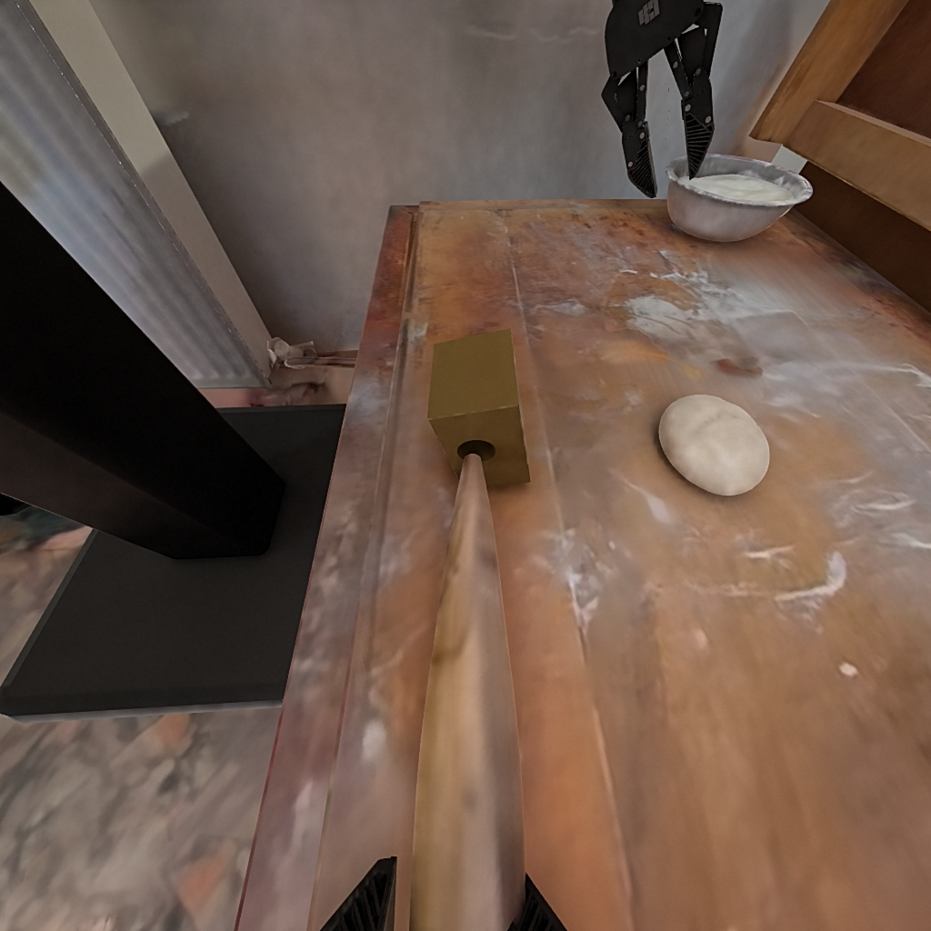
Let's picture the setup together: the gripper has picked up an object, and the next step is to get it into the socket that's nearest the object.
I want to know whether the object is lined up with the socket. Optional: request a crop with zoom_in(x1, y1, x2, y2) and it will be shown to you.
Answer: zoom_in(370, 370, 550, 550)
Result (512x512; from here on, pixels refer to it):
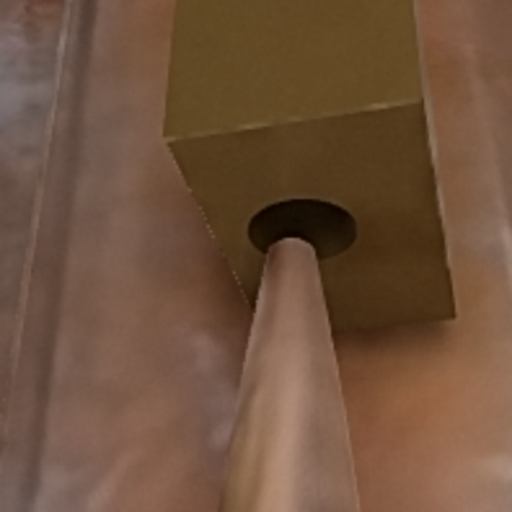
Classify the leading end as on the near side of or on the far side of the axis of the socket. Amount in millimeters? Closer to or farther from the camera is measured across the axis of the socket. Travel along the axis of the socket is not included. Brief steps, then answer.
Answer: Leading end at (291, 243), socket at (302, 232)
Gap along the axis ≈ 4.0 mm
Pushed straight in, it lands at (291, 225)
Its miss has a component of 6.5 px to the near side
Scale that way ≈ 3.08 px/mm
Offset = 6.5 / 3.08 = 2.1 mm
Answer: 2.1 mm to the near side
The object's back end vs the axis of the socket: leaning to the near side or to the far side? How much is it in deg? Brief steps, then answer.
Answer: If it were straight, the object would be seen about 56° from end-on
It's seen about 56° from end-on
Its back end leans 56 - 56 = 0°
Answer: 0°
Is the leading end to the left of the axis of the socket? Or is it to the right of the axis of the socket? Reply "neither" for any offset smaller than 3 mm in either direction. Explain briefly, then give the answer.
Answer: Leading end at (291, 243), socket at (302, 232)
Gap along the axis ≈ 4.0 mm
Pushed straight in, it lands at (291, 225)
Its miss has a component of 11.0 px left
Scale that way ≈ 5.38 px/mm
Offset = 11.0 / 5.38 = 2.0 mm
Answer: neither
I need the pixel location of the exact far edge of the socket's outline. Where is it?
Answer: (302, 262)
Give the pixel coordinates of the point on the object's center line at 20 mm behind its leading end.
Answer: (290, 340)
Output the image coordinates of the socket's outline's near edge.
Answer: (302, 198)
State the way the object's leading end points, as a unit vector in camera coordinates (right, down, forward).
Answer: [0.02, -0.84, 0.54]
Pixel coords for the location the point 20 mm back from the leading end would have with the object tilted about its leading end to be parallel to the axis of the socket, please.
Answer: (291, 340)
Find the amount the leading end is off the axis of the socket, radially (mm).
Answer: 2.9
